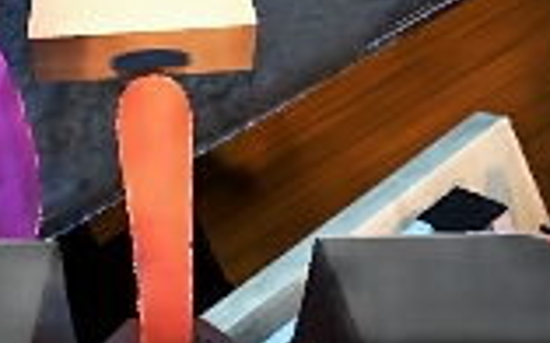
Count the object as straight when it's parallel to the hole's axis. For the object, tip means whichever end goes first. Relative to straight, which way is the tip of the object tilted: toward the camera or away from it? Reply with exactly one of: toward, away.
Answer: toward
